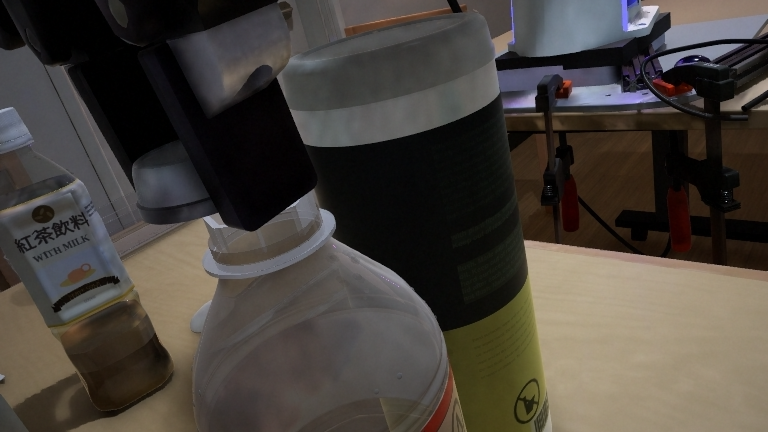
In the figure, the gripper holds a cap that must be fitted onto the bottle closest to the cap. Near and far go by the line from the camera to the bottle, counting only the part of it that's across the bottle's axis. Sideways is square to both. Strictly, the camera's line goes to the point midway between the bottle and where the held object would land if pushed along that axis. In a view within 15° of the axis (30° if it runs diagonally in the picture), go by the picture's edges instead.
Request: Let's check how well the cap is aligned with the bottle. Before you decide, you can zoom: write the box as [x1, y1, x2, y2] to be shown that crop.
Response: [100, 60, 380, 340]
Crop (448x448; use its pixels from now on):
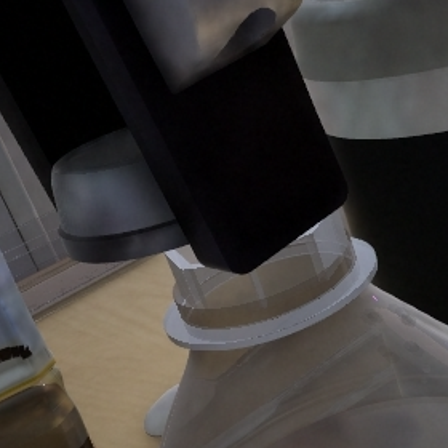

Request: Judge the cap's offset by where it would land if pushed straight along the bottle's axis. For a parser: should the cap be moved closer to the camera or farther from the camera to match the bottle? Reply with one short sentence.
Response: It should be moved closer to the camera.

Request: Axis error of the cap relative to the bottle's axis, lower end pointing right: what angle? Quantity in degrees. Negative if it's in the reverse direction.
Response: -0.9

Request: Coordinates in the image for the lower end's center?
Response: (176, 215)

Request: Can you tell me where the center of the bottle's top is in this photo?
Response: (250, 227)

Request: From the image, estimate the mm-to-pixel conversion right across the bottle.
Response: 7.3

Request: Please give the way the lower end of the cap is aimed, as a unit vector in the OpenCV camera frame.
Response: [0.22, 0.89, 0.39]

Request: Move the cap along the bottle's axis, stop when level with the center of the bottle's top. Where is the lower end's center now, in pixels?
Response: (186, 240)
